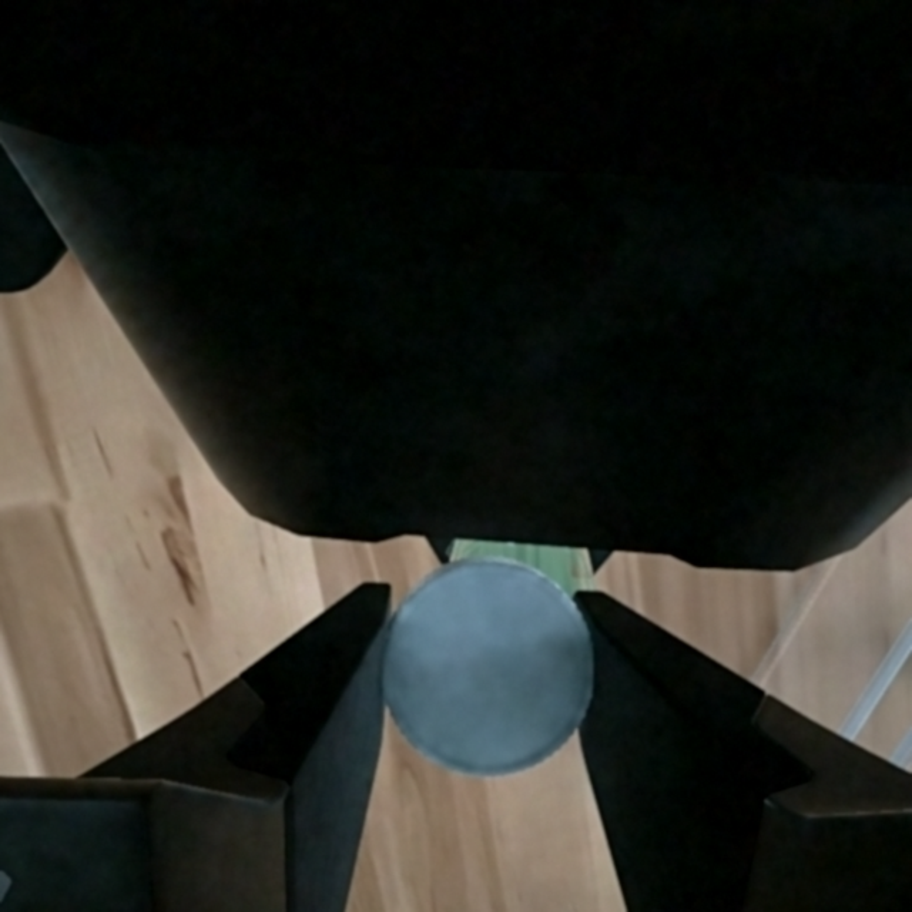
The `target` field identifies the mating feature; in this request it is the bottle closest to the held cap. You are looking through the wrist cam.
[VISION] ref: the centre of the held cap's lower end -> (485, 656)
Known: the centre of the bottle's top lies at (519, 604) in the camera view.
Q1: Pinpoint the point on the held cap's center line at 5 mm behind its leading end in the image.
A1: (487, 666)
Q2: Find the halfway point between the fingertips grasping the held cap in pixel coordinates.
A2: (479, 625)
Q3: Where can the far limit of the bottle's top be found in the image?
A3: (515, 676)
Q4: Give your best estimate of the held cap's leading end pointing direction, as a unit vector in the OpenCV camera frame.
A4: [-0.03, 0.01, 1.00]
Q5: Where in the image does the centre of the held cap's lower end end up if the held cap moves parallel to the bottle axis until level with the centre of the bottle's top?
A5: (489, 610)
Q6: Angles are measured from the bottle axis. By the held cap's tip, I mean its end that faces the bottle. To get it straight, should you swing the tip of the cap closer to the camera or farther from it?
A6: closer
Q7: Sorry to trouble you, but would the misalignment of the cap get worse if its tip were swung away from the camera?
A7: Yes
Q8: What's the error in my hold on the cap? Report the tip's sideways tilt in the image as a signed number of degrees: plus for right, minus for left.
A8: -6°
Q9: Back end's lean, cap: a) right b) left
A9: a
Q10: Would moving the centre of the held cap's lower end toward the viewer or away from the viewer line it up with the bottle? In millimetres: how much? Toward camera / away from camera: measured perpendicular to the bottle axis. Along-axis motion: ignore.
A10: 1.2 mm toward
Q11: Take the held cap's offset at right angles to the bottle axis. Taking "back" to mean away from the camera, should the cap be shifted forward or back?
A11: forward
